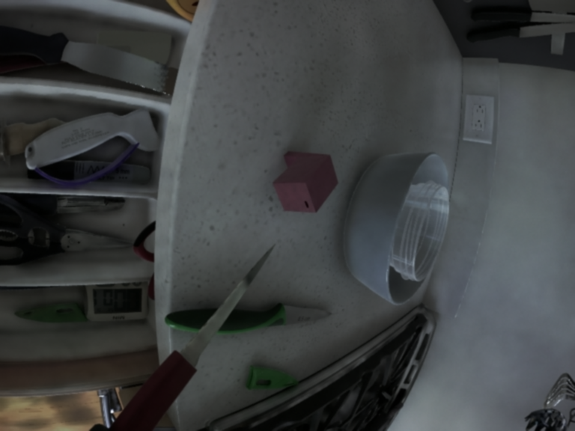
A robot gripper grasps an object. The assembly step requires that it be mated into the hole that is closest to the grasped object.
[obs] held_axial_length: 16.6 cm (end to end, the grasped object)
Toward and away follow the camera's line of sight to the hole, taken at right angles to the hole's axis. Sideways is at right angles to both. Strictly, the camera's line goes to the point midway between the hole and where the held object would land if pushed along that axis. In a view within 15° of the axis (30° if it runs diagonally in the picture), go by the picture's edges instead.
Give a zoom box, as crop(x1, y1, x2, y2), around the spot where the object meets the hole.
crop(230, 190, 340, 300)
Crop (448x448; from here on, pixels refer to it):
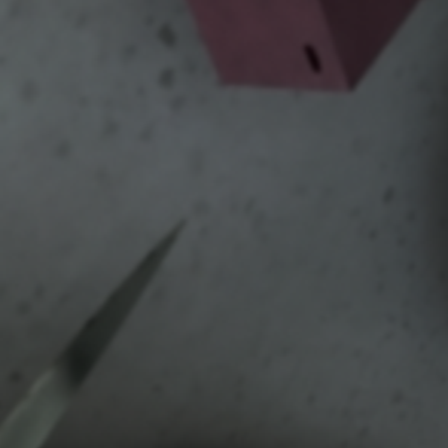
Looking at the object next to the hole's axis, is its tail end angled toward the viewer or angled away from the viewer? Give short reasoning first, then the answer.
Leading end at (186, 217)
30 mm back along its center line: (65, 377)
If it were straight, that would be at (56, 376)
The difference has a component of 4.6 px toward the viewer
At about 2.81 px/mm, that's 4.6 / 2.81 = 1.6 mm
Its tail end leans asin(1.6 / 30) = 3° that way, so its leading end points away from the viewer
Answer: Toward
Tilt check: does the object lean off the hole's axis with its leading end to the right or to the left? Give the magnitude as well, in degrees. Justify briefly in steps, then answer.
Leading end at (186, 217)
30 mm back along its center line: (65, 377)
If it were straight, that would be at (56, 376)
The difference has a component of 8.1 px to the right
At about 8.13 px/mm, that's 8.1 / 8.13 = 1.0 mm
Its tail end leans asin(1.0 / 30) = 2° that way, so its leading end points to the left
Answer: Left, 2°
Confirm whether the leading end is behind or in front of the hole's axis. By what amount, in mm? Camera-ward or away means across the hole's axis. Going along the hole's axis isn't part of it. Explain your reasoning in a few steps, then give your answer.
Leading end at (186, 217), hole at (313, 58)
Gap along the axis ≈ 33.3 mm
Pushed straight in, it lands at (302, 74)
Its miss has a component of 19.2 px away from the viewer
Scale that way ≈ 4.29 px/mm
Offset = 19.2 / 4.29 = 4.5 mm
Answer: Behind, 4.5 mm
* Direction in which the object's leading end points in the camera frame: [0.47, -0.60, 0.65]
